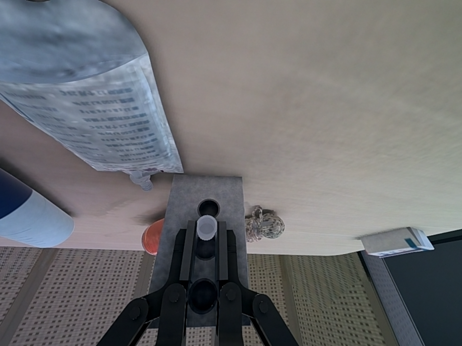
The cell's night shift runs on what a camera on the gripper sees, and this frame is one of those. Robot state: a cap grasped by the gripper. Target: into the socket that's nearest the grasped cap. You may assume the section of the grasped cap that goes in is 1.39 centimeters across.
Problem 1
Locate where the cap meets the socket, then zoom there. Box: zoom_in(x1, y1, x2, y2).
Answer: zoom_in(170, 200, 270, 300)
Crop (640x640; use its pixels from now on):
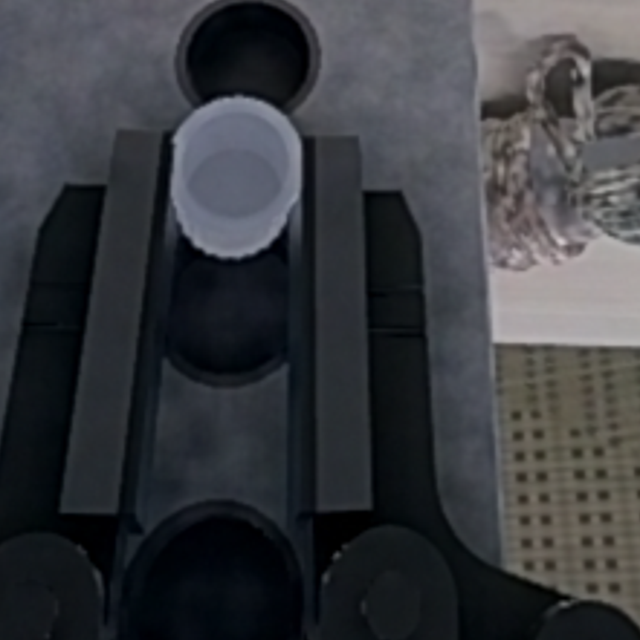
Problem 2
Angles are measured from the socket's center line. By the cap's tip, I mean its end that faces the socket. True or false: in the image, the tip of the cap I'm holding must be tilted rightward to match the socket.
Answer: True
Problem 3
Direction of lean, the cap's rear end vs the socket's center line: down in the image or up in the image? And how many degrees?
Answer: 2 degrees down
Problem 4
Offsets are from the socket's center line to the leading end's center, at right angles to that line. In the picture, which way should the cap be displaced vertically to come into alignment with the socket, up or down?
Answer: Down
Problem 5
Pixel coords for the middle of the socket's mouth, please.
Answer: (232, 297)
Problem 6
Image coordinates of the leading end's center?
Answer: (233, 200)
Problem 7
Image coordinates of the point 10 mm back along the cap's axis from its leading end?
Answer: (234, 179)
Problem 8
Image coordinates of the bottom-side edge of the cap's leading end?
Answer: (228, 260)
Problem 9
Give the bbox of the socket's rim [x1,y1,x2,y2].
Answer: [159, 224, 303, 375]
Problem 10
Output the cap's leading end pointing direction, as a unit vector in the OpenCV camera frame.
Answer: [-0.14, 0.53, 0.84]
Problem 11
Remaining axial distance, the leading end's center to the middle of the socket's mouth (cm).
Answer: Hard to tell from nearly end-on: probably 0.8 to 2.4 cm. A side view would help.
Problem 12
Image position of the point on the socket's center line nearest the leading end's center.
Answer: (228, 279)
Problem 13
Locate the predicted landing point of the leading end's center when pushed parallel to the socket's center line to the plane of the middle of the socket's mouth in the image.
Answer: (236, 221)
